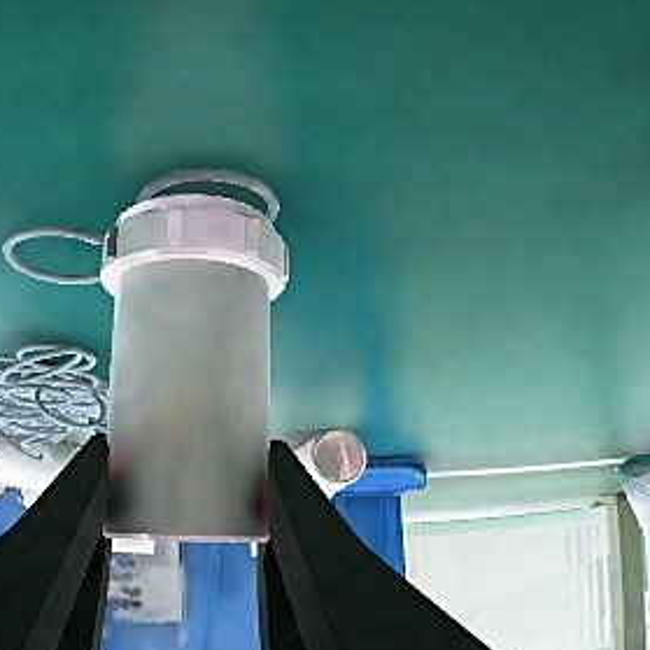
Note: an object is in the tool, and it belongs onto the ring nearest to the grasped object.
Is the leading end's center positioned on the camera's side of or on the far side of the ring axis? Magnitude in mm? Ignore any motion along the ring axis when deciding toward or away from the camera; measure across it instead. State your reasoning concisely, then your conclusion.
Leading end at x=194, y=229, ring at x=206, y=213
Gap along the axis ≈ 3.2 mm
Pushed straight on, it lands at x=195, y=212
Its miss has a component of 0.3 px towards the camera
Scale that way ≈ 2.87 px/mm
Offset = 0.3 / 2.87 = 0.1 mm
=> Camera's side, 0.1 mm
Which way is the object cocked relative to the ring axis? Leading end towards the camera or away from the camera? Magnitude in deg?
Towards, 2°
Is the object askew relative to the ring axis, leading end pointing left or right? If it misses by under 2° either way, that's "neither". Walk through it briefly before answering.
Leading end at x=194, y=229
50 mm back along its center line: x=185, y=538
If it were straight, that would be at x=187, y=538
The difference has a component of 1.4 px left
At about 6.89 px/mm, that's 1.4 / 6.89 = 0.2 mm
Its tail end leans asin(0.2 / 50) = 0° that way
=> neither
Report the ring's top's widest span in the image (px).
143 px
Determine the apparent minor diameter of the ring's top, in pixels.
70 px
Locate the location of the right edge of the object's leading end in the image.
x=274, y=231
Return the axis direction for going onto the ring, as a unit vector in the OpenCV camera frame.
[0.02, -0.89, 0.45]
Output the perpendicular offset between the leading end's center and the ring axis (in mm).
2.0 mm
